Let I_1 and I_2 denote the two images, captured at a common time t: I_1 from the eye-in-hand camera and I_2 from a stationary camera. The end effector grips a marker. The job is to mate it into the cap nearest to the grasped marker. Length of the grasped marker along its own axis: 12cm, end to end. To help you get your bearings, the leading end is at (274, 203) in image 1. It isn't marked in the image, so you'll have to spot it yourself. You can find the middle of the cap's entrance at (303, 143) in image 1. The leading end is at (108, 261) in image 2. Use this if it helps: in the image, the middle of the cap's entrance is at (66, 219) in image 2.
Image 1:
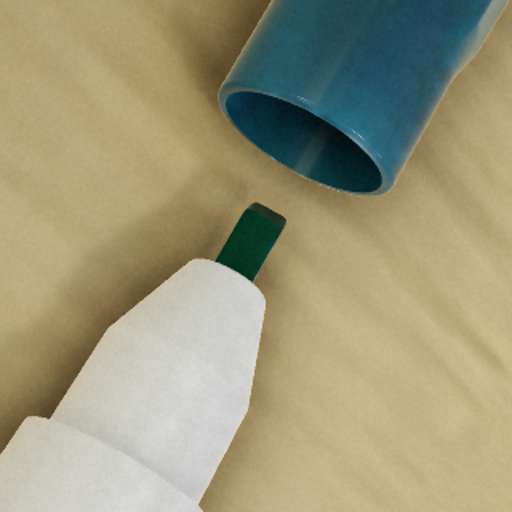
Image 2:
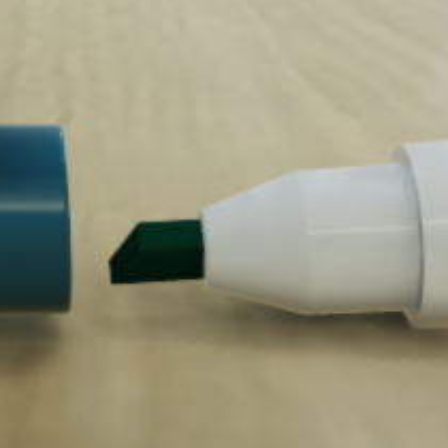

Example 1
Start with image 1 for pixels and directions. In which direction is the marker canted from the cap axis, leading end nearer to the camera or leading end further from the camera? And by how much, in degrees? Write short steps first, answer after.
Leading end at (274, 203)
20 mm back along its center line: (146, 424)
If it were straight, that would be at (145, 428)
The difference has a component of 2.9 px nearer to the camera
At about 2.03 px/mm, that's 2.9 / 2.03 = 1.4 mm
Its back end leans asin(1.4 / 20) = 4° that way, so its leading end points further from the camera
Answer: Further, 4°
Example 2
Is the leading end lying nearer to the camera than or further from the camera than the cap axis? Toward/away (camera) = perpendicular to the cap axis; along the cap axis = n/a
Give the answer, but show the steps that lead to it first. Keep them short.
Image 1: leading end at (274, 203), cap at (303, 143)
Image 2: leading end at (108, 261), cap at (66, 219)
Let g be the gap along the axis, d the offset away from image 1's camera, and s the offset to the right in image 1
s ≈ 0.4 mm
In image 1 it looks 5.0 mm out along the axis: 0.95 g + 0.32 d = 5.0
In image 2 it looks 3.5 mm across the axis (down is positive): 0.66 d - 0.75 s = 3.5
Solving: g = 3.3 mm, d = 5.8 mm
Answer: Further
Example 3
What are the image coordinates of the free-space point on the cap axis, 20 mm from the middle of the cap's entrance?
(170, 375)
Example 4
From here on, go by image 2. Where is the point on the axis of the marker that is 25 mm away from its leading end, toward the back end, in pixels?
(408, 243)
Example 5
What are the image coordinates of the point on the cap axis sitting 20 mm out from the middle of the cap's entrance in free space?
(319, 216)
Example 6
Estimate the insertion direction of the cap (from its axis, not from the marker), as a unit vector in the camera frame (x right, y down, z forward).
[-0.94, 0.05, -0.32]
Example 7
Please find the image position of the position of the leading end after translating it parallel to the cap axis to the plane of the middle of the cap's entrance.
(65, 262)
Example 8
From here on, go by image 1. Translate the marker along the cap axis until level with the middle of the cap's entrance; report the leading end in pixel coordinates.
(295, 166)
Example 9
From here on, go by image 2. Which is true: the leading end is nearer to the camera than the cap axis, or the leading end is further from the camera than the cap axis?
Further
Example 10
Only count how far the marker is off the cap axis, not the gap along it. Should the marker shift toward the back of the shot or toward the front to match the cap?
Toward the front
